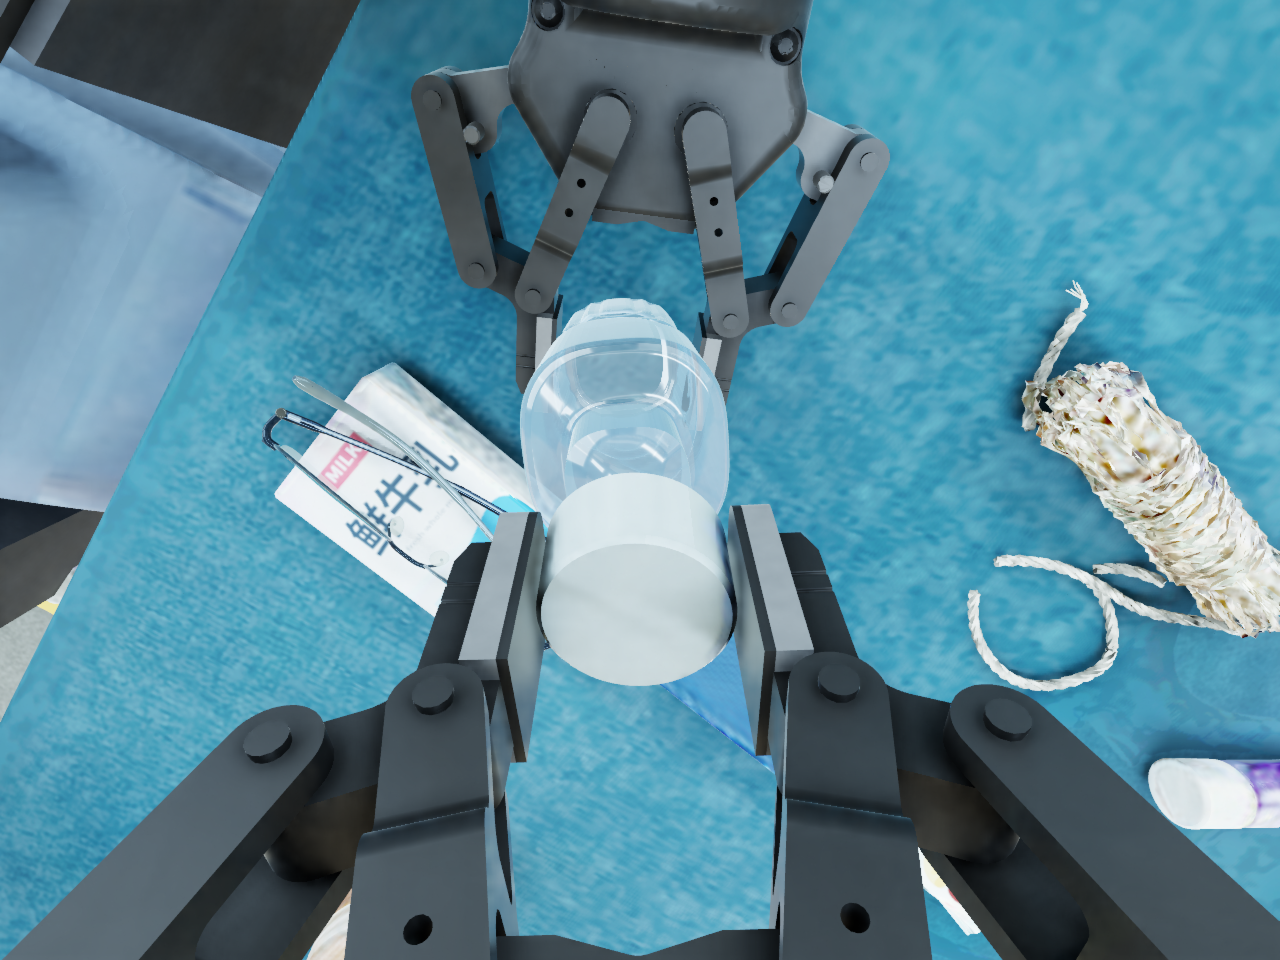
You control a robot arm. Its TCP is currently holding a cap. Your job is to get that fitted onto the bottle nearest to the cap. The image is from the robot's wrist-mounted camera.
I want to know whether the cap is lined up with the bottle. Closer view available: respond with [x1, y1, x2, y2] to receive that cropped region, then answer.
[470, 370, 810, 710]
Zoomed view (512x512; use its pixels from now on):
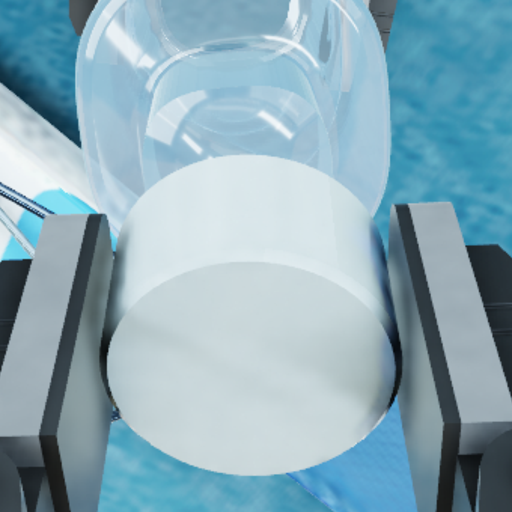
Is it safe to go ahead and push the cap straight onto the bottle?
Not yet. Swing the cap's back end 3° right and 17° toward the camera, pivoting on its leading end. Move the cap 0.7 mm left and 7.5 mm toward the camera. Then slide it straight on.
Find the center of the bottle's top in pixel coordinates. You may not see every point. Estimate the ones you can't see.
[238, 182]
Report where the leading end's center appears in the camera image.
[250, 270]
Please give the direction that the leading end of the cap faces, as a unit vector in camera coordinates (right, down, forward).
[0.00, -0.56, 0.83]
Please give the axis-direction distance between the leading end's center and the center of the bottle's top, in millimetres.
12.5 mm
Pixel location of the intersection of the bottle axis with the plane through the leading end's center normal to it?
[240, 213]
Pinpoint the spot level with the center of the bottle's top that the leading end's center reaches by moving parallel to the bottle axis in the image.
[248, 234]
